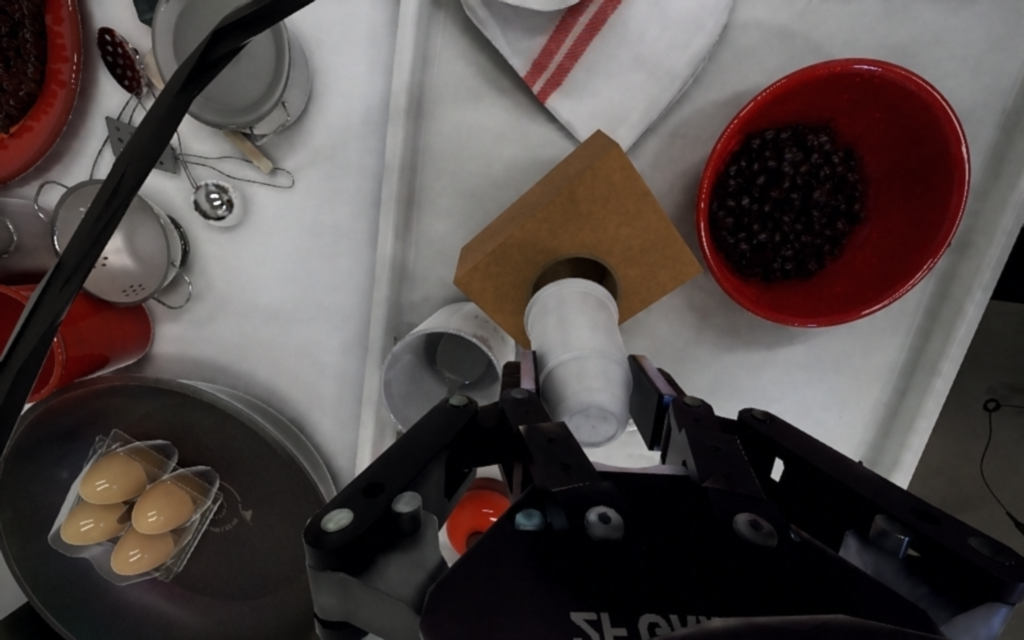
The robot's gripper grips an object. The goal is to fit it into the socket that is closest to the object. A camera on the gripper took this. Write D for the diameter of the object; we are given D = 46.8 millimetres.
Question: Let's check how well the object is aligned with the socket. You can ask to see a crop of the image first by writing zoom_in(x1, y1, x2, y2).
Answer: zoom_in(420, 200, 690, 470)
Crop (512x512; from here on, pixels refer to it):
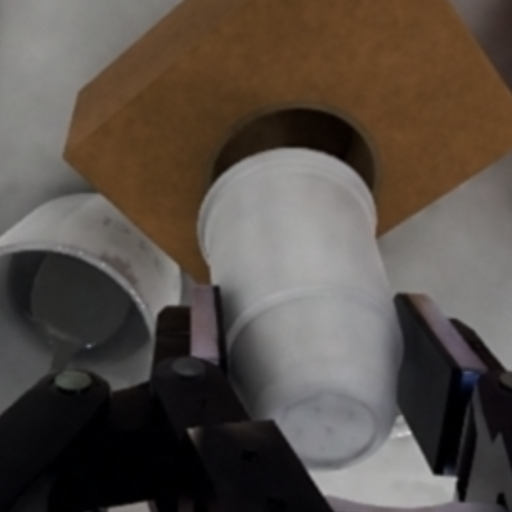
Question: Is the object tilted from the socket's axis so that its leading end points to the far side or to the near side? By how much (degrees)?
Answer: far side, 1°
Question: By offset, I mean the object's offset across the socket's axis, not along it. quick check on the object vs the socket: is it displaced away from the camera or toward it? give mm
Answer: toward the camera, 5.3 mm
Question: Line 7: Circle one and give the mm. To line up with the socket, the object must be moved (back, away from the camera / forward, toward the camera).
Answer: Back, away from the camera, 5.3 mm
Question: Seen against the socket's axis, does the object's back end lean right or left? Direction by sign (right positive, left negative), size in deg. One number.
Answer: -1
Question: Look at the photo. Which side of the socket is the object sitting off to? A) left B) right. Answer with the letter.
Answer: A
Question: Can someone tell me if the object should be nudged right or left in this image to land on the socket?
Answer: It should be nudged right.
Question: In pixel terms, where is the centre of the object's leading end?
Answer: (285,225)
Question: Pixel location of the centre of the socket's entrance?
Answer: (292,184)
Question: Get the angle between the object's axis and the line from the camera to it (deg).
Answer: 33°
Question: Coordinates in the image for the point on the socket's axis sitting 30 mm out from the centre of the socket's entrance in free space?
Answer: (307,239)
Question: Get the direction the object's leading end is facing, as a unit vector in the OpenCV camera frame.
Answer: [0.02, -0.54, 0.84]
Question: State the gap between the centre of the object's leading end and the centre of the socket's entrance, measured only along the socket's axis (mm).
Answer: 28.5 mm
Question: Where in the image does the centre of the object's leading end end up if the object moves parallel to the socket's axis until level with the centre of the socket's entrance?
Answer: (272,173)
